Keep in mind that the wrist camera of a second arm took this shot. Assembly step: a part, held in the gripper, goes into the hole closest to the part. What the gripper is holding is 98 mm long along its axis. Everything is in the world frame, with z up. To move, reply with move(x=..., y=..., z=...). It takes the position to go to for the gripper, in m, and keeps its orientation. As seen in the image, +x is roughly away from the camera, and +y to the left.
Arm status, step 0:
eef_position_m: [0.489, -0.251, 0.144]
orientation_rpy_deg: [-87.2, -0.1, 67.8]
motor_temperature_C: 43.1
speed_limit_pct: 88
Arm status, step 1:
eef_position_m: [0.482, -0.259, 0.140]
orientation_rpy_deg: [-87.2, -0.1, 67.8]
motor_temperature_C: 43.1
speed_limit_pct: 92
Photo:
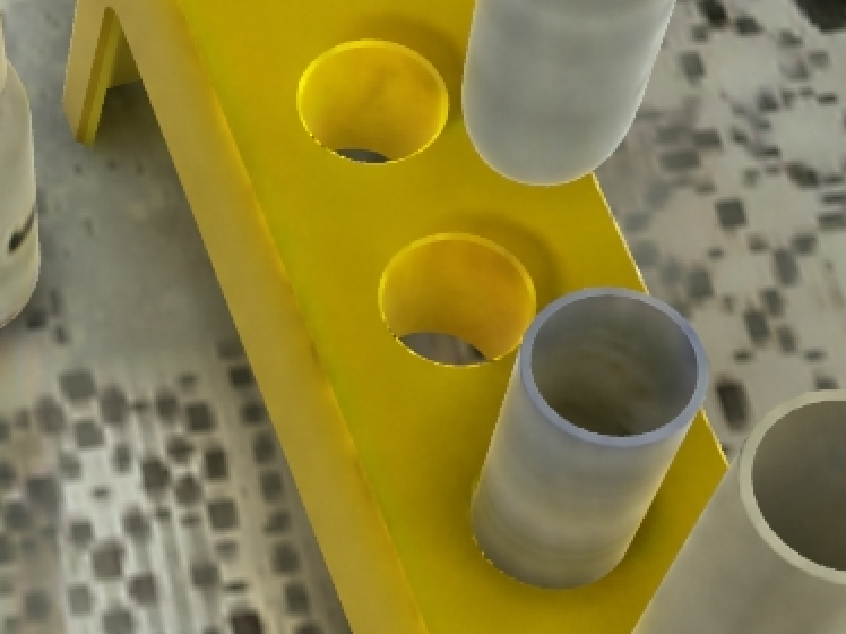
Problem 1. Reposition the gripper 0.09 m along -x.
move(x=0.392, y=-0.259, z=0.140)
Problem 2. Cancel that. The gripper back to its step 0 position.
move(x=0.489, y=-0.251, z=0.144)
